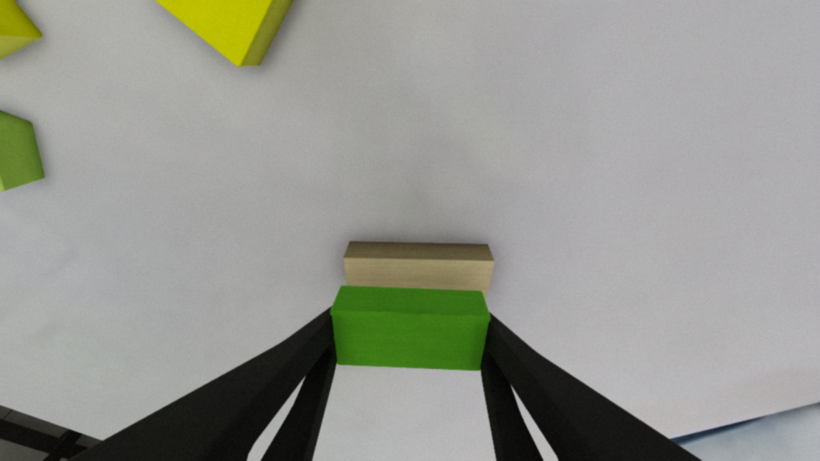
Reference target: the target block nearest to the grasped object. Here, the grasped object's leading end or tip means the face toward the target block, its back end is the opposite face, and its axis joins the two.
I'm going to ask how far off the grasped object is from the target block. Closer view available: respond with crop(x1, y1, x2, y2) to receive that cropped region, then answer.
crop(250, 121, 590, 461)
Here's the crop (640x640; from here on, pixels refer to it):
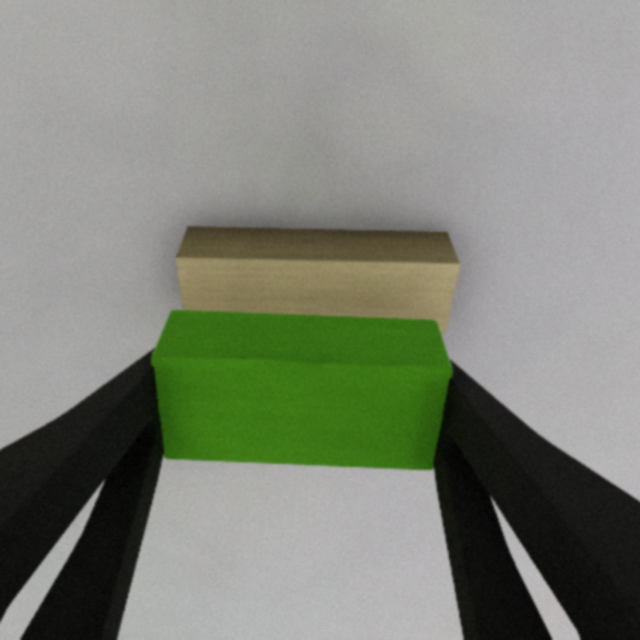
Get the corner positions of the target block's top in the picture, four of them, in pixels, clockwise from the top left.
[174, 257], [461, 263], [446, 334], [183, 328]
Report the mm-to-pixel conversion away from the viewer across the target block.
2.9
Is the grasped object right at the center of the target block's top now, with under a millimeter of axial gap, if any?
No
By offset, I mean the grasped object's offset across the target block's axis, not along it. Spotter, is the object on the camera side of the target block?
Yes
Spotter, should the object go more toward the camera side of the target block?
No
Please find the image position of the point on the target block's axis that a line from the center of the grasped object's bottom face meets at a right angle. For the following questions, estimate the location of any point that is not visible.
[317, 374]
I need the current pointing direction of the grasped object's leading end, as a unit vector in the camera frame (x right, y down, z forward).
[0.03, -0.43, 0.90]
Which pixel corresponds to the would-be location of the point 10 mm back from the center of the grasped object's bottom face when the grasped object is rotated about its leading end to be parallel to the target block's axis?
[300, 402]
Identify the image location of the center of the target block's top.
[316, 297]
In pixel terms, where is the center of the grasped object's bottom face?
[301, 364]
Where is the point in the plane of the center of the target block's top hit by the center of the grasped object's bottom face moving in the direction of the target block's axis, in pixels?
[303, 288]
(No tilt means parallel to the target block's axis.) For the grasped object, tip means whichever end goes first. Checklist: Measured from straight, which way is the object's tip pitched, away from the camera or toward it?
The tip is pitched 6° away from the camera.
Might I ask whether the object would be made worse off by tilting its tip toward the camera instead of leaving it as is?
No
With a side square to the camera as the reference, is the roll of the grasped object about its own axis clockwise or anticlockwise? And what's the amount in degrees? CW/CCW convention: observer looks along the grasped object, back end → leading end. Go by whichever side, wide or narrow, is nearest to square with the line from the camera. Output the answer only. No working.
0 deg
